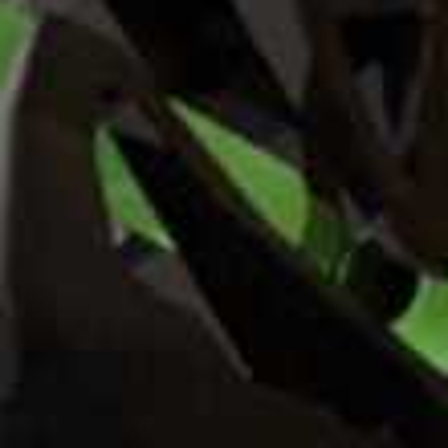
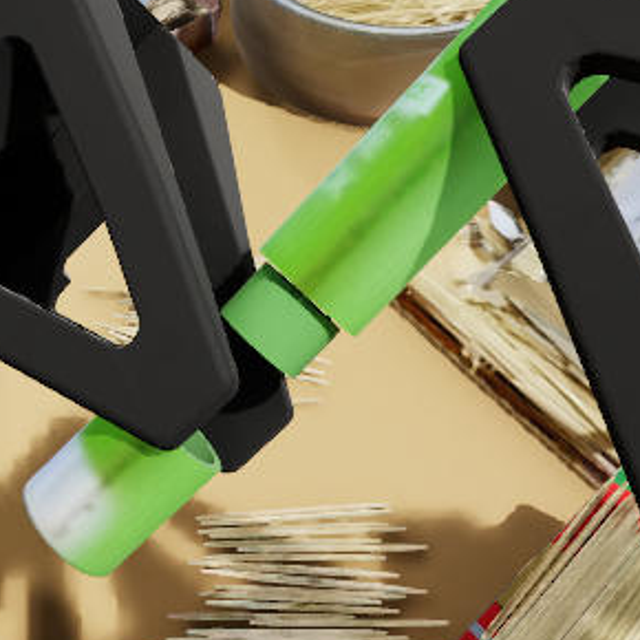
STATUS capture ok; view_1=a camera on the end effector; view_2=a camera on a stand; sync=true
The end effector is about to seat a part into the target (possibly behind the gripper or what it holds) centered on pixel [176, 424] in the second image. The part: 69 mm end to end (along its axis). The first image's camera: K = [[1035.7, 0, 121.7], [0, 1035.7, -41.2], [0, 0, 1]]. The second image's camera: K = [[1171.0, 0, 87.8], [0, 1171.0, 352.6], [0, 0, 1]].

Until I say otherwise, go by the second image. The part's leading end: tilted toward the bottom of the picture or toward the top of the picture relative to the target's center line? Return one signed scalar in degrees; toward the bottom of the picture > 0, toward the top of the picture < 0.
3
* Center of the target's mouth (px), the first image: [381, 279]
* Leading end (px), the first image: [308, 247]
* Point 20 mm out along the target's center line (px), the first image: [297, 239]
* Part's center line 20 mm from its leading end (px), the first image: [215, 198]
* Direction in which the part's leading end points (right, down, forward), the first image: [0.77, 0.49, 0.42]
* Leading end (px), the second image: [257, 344]
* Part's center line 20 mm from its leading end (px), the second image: [353, 243]
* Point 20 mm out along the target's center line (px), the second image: [272, 331]
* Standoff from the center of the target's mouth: 17.1 mm
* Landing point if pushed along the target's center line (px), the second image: [175, 423]
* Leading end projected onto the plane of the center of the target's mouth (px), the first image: [379, 281]
